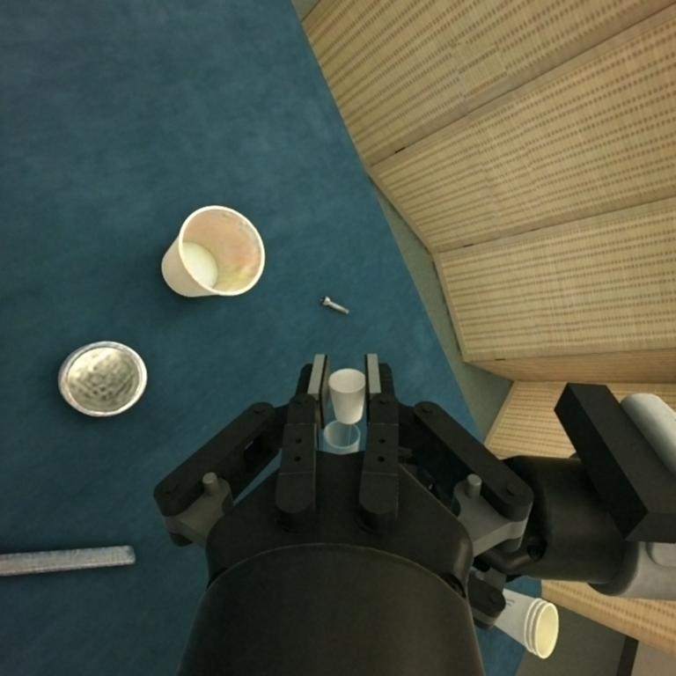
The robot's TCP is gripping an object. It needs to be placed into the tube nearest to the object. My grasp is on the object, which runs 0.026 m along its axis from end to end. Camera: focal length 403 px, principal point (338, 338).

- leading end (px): (348, 415)
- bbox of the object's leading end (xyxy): [335, 406, 361, 424]
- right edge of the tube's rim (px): (358, 434)
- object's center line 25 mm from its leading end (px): (347, 381)
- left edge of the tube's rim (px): (325, 431)
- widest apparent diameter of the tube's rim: 33 px
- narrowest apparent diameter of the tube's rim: 25 px
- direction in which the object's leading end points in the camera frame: [0.04, 0.84, 0.54]
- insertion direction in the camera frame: [-0.05, 0.81, 0.58]
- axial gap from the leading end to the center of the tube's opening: 5.8 mm
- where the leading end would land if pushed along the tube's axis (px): (347, 422)
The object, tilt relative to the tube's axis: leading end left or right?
right
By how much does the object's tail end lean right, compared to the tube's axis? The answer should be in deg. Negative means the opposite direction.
-5.3
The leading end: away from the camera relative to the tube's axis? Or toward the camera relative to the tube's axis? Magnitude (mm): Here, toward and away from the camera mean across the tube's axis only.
away, 8.6 mm
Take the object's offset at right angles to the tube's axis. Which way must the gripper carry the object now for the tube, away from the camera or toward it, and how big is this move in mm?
Toward the camera, 8.6 mm.
